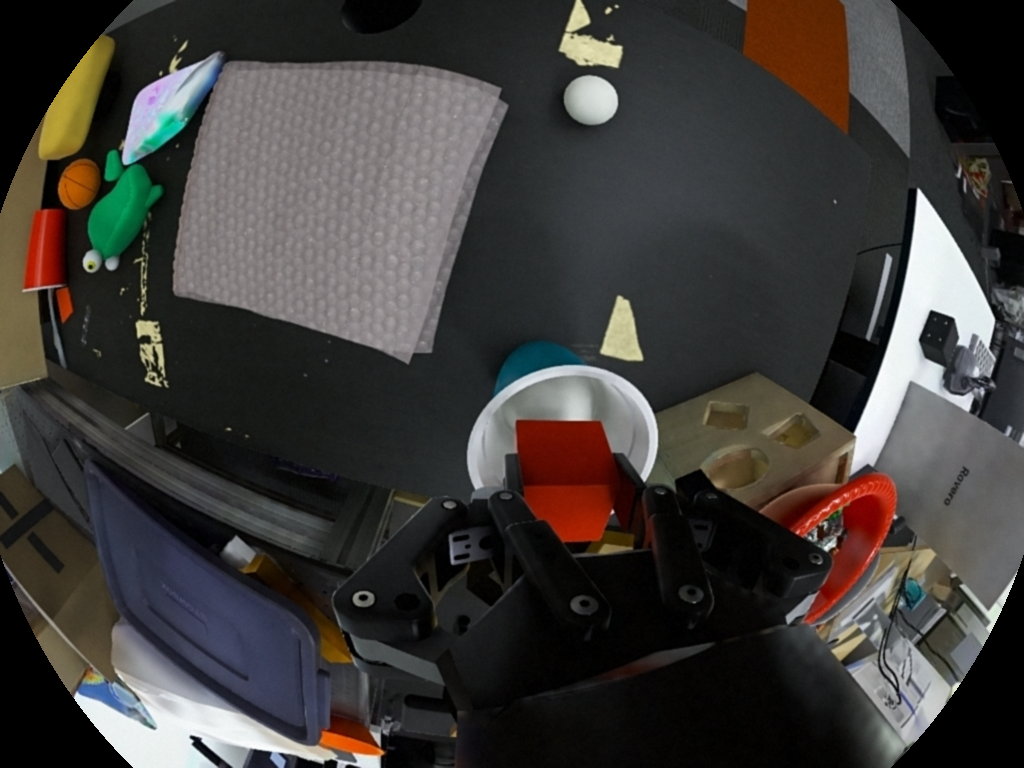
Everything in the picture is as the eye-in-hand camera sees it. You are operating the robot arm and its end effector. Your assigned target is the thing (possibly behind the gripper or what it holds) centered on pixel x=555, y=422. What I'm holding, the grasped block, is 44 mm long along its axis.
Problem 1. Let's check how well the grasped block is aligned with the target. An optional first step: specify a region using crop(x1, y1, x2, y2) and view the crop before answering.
crop(430, 400, 620, 590)
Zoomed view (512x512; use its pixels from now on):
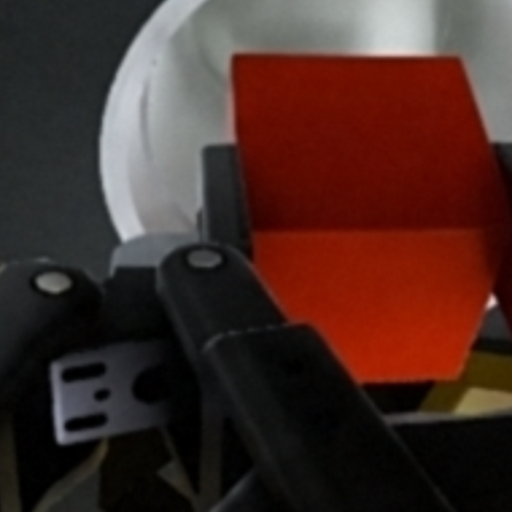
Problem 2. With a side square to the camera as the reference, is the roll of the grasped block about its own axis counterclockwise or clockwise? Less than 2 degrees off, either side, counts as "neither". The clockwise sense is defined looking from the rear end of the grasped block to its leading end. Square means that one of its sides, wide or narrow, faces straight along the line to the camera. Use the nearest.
Clockwise
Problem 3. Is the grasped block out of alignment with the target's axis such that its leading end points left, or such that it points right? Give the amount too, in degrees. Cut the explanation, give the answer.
5 degrees right
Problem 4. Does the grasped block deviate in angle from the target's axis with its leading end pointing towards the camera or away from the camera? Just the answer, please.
Towards
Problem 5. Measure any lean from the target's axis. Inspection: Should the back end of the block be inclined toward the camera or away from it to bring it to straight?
The back end should be inclined 11° toward the camera.
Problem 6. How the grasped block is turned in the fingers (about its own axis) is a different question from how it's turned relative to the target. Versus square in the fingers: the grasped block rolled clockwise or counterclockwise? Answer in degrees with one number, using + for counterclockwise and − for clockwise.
-1
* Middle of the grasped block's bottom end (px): [334, 139]
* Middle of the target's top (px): [338, 61]
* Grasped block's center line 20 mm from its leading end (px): [346, 213]
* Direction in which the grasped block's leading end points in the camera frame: [-0.03, -0.55, 0.84]
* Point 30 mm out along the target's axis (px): [361, 129]
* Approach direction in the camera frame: [-0.05, -0.36, 0.93]
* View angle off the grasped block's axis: 44 degrees
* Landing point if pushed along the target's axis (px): [314, 67]
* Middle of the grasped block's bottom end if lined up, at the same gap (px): [362, 133]
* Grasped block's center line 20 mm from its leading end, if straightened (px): [350, 195]
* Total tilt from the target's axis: 12 degrees
